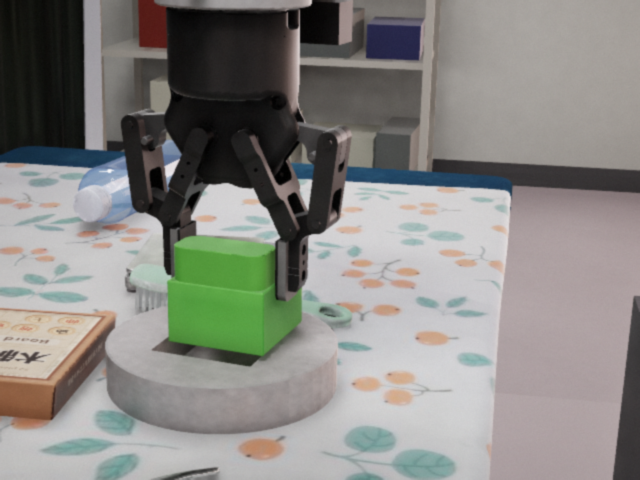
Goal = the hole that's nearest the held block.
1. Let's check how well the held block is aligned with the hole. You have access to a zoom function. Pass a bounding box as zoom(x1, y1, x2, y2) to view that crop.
zoom(90, 130, 430, 470)
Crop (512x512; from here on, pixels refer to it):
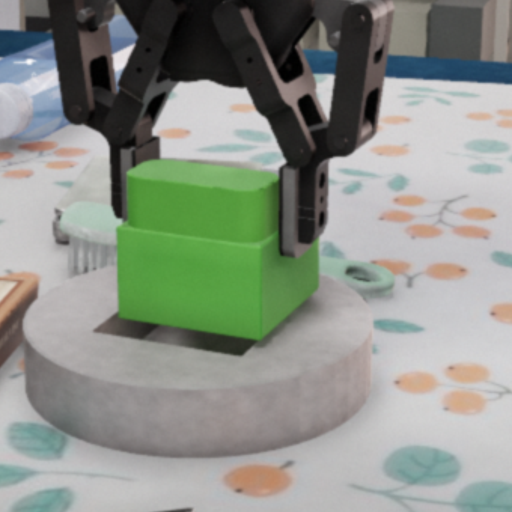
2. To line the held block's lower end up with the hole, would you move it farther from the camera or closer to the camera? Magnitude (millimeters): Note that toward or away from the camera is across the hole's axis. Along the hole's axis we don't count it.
closer, 3.8 mm
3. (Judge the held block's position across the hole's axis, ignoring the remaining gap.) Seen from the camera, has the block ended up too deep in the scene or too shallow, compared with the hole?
Too deep
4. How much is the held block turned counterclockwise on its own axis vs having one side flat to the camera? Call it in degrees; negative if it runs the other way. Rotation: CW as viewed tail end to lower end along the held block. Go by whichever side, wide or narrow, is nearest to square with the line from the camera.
-25
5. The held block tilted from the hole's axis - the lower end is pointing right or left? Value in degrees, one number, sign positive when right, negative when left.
0
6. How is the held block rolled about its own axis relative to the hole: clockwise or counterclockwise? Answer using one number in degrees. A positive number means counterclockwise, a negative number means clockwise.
-1
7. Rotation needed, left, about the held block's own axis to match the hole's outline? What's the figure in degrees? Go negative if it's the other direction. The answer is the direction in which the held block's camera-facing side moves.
-1
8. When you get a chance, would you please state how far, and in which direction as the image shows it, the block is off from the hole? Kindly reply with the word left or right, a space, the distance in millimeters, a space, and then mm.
right 8.8 mm
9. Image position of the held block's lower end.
(221, 303)
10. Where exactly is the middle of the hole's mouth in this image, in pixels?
(199, 314)
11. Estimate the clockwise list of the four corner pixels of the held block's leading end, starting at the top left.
(117, 318), (185, 269), (319, 288), (260, 341)
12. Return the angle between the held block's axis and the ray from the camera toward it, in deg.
69°
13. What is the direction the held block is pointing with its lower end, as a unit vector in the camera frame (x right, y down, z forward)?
[-0.02, 0.96, 0.27]
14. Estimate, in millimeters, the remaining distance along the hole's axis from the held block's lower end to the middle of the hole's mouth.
3.4 mm
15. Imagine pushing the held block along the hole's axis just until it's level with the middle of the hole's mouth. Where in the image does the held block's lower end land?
(221, 310)
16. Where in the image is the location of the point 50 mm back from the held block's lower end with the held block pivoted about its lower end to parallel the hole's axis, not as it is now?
(221, 187)
